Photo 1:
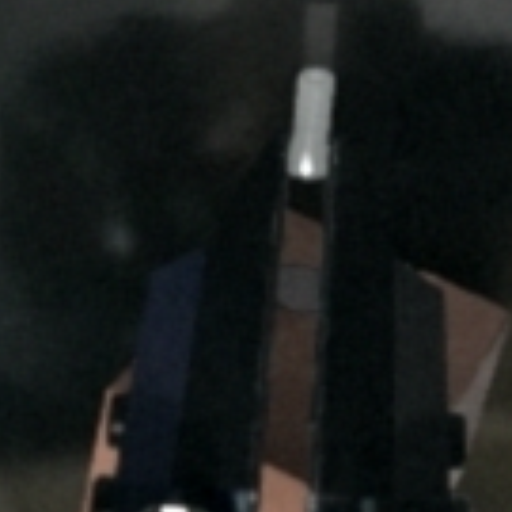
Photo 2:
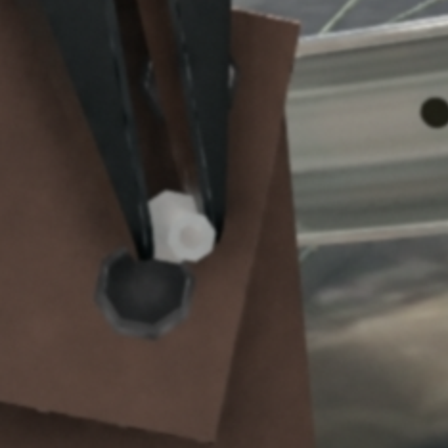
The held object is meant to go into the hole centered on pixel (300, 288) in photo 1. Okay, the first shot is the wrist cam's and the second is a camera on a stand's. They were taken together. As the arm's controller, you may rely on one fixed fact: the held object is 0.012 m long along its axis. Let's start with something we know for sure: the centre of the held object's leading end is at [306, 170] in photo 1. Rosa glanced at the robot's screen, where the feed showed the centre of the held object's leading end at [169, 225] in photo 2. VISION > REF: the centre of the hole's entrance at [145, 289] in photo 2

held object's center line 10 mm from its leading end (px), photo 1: [314, 94]
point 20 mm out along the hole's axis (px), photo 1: [335, 156]
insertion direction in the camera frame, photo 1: [-0.23, 0.87, 0.43]
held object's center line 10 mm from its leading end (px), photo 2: [187, 234]
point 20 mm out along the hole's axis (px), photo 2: [143, 312]
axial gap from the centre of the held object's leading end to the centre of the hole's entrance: 22.0 mm
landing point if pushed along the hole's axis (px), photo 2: [167, 213]
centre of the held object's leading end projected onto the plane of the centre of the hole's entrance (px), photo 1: [269, 319]
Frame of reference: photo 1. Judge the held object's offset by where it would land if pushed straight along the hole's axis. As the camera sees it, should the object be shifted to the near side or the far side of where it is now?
the far side
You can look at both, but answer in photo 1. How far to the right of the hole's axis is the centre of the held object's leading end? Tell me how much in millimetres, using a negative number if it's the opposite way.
-2.8
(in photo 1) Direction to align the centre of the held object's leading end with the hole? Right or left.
right
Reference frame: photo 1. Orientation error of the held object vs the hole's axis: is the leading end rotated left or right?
right
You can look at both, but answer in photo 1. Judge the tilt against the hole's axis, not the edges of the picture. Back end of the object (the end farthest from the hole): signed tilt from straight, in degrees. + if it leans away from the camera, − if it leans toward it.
2°
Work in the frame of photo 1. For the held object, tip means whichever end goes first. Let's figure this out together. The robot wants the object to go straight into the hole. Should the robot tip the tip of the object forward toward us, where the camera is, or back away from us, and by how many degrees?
Back away from us, 2 degrees.
